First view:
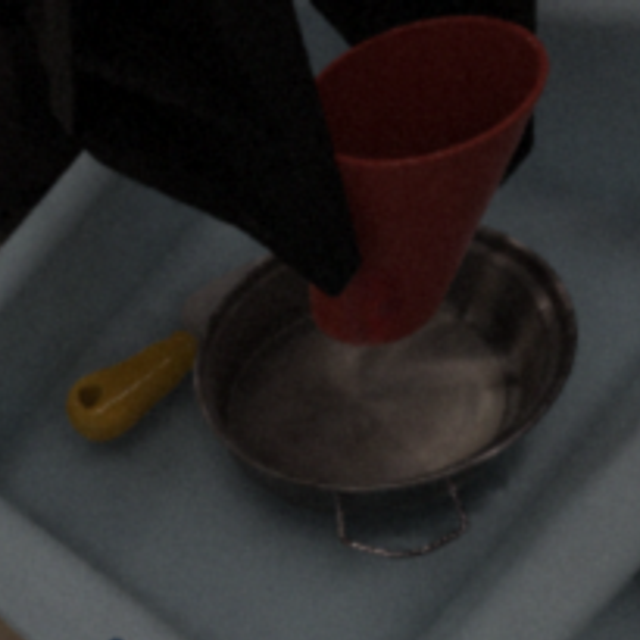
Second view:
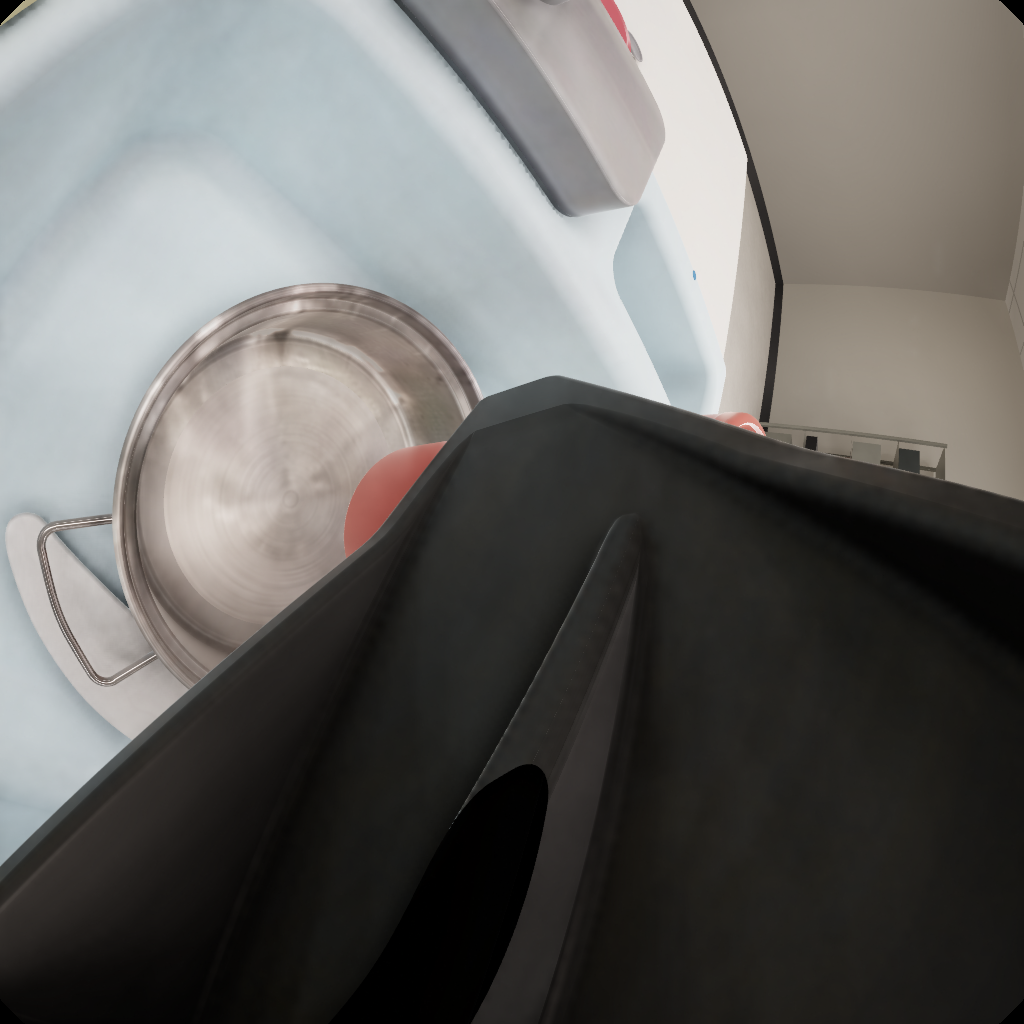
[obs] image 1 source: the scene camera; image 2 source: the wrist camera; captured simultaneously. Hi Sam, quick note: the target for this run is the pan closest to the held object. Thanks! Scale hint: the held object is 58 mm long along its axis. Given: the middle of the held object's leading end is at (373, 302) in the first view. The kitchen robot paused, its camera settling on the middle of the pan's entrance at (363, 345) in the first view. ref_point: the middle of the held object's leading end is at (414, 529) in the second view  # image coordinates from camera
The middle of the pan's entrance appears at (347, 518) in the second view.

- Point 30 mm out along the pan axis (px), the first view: (374, 273)
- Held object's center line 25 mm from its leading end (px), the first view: (388, 226)
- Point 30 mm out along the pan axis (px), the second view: (441, 544)
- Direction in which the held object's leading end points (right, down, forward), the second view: [-0.74, -0.12, 0.66]
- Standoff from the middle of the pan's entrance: 20.8 mm
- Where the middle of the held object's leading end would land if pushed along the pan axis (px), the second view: (354, 513)
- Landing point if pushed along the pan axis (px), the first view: (365, 350)
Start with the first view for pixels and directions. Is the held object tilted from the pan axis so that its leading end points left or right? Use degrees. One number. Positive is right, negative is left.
-1
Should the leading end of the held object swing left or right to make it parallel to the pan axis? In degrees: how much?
1 degree right
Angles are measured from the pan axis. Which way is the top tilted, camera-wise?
Away from the camera.
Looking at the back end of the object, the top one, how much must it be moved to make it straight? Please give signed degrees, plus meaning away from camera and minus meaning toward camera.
-3°
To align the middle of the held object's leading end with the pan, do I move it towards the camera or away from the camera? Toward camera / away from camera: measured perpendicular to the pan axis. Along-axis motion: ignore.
Away
